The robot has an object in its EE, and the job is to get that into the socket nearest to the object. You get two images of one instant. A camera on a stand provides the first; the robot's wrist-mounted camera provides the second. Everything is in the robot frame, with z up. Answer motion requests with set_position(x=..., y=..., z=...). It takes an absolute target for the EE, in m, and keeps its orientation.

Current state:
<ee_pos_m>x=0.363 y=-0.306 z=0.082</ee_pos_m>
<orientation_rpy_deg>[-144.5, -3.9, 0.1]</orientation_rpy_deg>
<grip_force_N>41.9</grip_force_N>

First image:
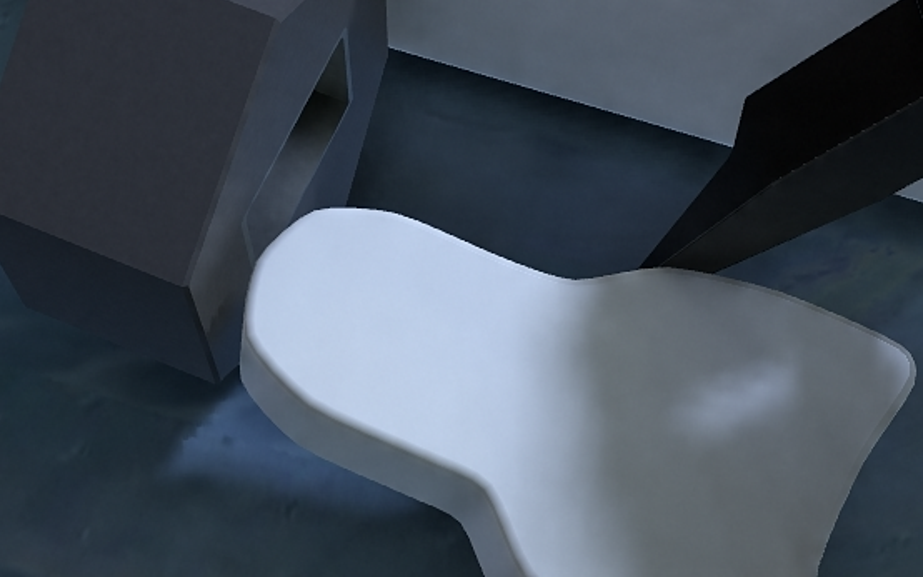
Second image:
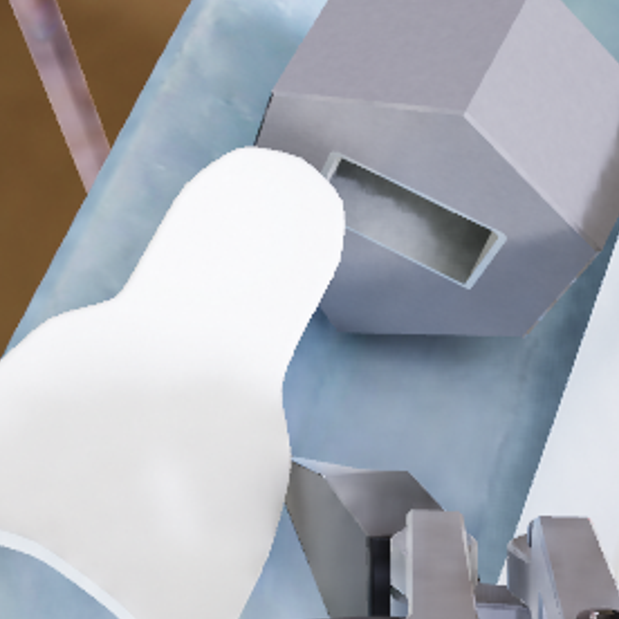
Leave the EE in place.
set_position(x=0.363, y=-0.306, z=0.082)

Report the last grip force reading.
41.9 N
